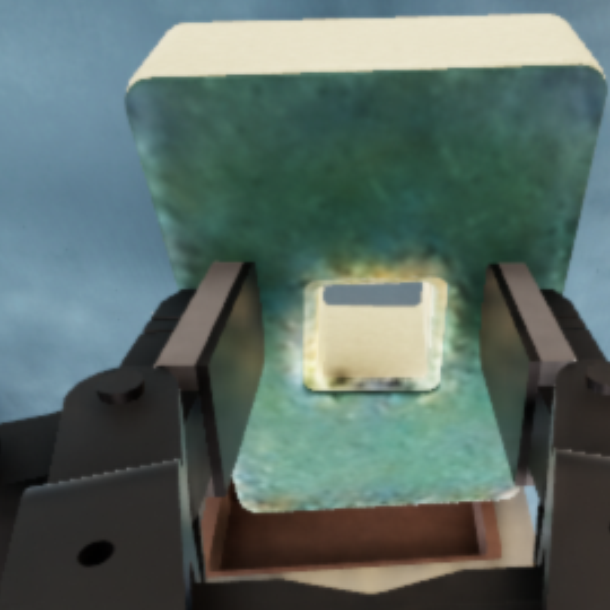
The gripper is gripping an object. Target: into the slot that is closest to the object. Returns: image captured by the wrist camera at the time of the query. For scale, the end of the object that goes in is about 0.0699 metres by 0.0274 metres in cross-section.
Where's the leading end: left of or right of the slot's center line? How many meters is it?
Right, 0.0082 m
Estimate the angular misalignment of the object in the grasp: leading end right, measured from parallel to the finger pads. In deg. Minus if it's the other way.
1
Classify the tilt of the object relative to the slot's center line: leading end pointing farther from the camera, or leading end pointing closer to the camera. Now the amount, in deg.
0°
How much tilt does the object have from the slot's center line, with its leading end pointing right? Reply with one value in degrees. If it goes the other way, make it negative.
1
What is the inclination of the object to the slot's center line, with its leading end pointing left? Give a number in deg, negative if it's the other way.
-1
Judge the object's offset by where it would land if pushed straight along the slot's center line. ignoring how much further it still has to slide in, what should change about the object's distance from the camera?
make it closer
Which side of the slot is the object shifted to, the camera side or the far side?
The far side, 2.8 mm.
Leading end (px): [381, 464]
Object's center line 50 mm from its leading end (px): [378, 321]
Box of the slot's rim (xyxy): [206, 463, 489, 572]
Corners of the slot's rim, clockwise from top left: [225, 474], [474, 463], [489, 554], [206, 572]
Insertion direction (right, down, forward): [-0.07, 0.78, 0.62]
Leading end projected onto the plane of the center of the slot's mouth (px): [381, 502]
